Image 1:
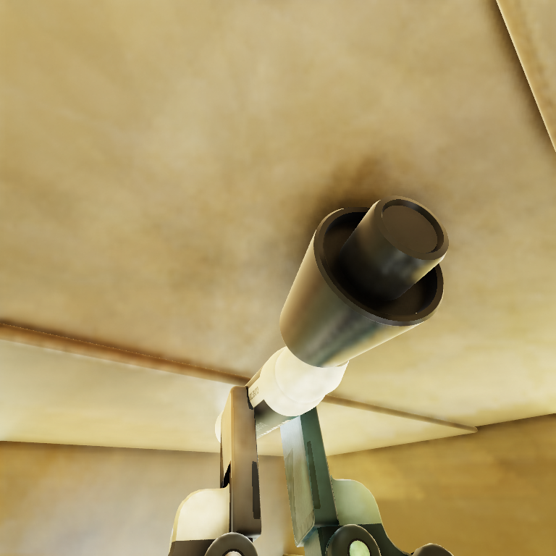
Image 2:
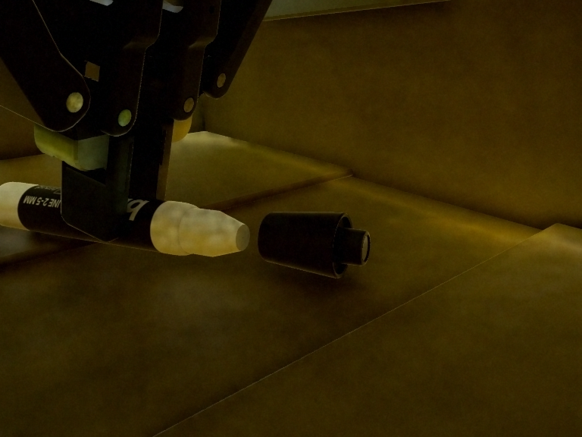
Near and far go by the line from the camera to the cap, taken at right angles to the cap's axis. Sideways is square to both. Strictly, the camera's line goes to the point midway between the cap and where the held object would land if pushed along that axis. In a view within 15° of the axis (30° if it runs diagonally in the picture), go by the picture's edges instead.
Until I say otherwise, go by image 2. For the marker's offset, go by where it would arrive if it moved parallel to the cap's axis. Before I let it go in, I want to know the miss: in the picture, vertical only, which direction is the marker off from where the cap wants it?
Down
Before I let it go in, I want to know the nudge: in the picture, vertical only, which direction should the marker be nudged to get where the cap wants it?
Up
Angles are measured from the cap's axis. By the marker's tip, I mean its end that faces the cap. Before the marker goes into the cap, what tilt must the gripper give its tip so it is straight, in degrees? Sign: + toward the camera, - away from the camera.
-1.6°
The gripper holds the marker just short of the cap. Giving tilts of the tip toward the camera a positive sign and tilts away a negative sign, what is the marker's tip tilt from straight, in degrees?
+1.6°
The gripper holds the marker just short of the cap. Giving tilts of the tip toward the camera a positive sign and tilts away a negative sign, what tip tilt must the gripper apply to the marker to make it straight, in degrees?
-1.6°
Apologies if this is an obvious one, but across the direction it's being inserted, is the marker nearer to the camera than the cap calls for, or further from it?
nearer
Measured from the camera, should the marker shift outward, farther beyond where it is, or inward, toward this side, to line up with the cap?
Outward
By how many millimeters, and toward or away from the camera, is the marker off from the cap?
6 mm toward the camera.
